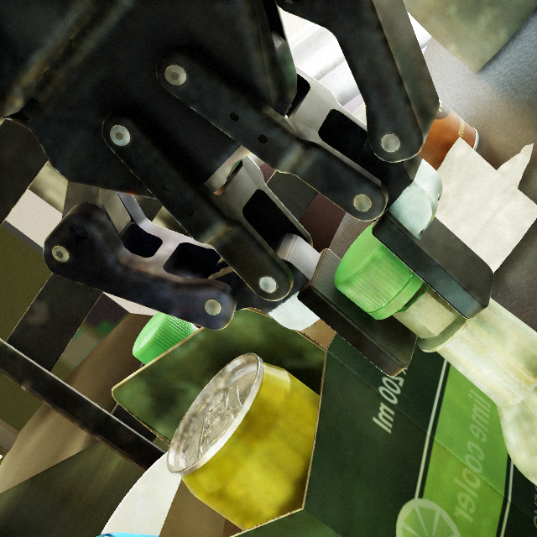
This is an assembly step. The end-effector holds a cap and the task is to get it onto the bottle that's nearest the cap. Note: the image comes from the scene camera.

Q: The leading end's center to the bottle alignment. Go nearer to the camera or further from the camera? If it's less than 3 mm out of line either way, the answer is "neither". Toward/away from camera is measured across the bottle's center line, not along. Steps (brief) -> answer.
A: Leading end at (404, 282), bottle at (413, 284)
Gap along the axis ≈ 3.1 mm
Pushed straight on, it lands at (412, 289)
Its miss has a component of 2.0 px nearer to the camera
Scale that way ≈ 1.29 px/mm
Offset = 2.0 / 1.29 = 1.6 mm
Answer: neither
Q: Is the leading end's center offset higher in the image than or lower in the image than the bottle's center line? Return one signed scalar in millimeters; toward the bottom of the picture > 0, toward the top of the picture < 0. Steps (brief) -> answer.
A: Leading end at (404, 282), bottle at (413, 284)
Gap along the axis ≈ 3.1 mm
Pushed straight on, it lands at (412, 289)
Its miss has a component of 4.7 px toward the bottom of the picture
Scale that way ≈ 3.54 px/mm
Offset = 4.7 / 3.54 = 1.3 mm
Answer: 1.3
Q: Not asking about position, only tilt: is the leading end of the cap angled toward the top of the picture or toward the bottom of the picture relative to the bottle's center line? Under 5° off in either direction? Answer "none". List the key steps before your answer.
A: Leading end at (404, 282)
10 mm back along its center line: (377, 261)
If it were straight, that would be at (378, 261)
The difference has a component of 0.0 px toward the top of the picture
At about 3.58 px/mm, that's 0.0 / 3.58 = 0.0 mm
Its rear end leans asin(0.0 / 10) = 0° that way
Answer: none
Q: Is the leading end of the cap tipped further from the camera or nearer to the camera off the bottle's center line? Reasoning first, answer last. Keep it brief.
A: If it were straight, the cap would be seen about 69° from end-on
It's seen about 72° from end-on
Its rear end leans 72 - 69 = 3° further from the camera, so its leading end points nearer to the camera
Answer: Nearer
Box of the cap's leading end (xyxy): [373, 246, 436, 320]
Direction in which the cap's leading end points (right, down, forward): [0.76, 0.60, 0.23]
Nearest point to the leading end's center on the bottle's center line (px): (405, 278)
